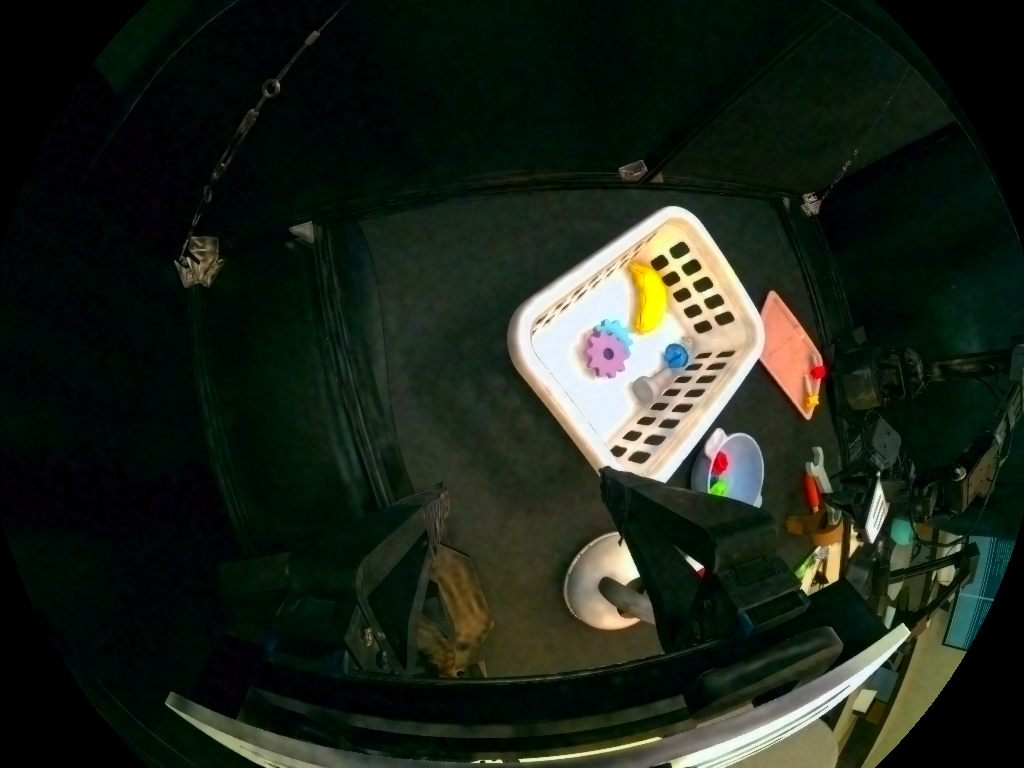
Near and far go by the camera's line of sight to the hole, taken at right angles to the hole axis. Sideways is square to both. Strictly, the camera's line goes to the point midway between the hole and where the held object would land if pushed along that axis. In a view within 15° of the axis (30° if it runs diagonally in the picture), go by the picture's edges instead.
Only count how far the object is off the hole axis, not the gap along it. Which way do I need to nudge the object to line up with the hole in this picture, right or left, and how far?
Left, 23.5 mm
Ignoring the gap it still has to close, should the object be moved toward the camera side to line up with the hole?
No
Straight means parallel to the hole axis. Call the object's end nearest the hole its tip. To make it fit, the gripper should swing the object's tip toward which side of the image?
Left
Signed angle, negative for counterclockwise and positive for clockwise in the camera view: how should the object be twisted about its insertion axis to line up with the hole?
-6.9°
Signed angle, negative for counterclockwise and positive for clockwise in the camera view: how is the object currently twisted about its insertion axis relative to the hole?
6.9°
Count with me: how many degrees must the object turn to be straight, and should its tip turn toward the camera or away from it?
12.6 degrees, toward the camera.
